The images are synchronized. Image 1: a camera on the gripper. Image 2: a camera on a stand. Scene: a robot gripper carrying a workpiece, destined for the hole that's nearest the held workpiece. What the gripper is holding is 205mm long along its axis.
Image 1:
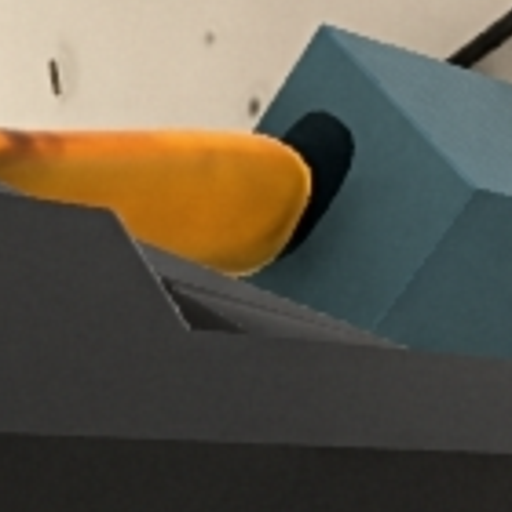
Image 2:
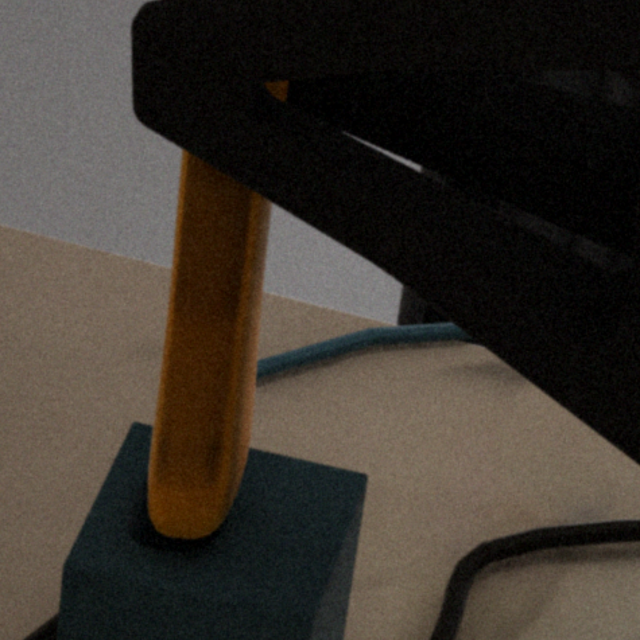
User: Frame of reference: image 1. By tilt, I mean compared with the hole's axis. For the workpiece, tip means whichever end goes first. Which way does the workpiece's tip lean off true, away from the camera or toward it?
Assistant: Toward

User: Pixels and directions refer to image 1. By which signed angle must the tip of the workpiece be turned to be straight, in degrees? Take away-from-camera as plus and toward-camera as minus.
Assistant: +2°

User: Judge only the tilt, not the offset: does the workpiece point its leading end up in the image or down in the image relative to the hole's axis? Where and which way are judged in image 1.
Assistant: Up

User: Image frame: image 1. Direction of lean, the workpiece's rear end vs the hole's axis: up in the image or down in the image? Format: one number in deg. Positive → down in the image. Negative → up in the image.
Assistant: 5
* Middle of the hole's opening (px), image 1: [295, 185]
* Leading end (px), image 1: [284, 210]
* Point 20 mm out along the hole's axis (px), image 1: [170, 159]
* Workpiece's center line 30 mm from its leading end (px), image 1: [77, 195]
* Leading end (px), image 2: [191, 513]
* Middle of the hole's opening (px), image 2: [181, 506]
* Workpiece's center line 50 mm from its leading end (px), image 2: [226, 202]
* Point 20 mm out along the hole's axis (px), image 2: [196, 380]
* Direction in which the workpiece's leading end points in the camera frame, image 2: [-0.10, 0.73, 0.67]
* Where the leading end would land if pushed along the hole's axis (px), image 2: [190, 521]
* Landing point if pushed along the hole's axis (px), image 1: [291, 212]

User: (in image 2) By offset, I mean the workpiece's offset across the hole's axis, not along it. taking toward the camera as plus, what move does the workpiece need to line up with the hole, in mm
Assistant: -2.9 mm

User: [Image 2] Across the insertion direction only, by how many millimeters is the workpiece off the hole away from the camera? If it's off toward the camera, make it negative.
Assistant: -2.9 mm

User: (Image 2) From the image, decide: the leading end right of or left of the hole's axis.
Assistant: Right

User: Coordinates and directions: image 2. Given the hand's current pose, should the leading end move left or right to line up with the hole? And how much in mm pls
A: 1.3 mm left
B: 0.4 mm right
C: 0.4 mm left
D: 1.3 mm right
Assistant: A
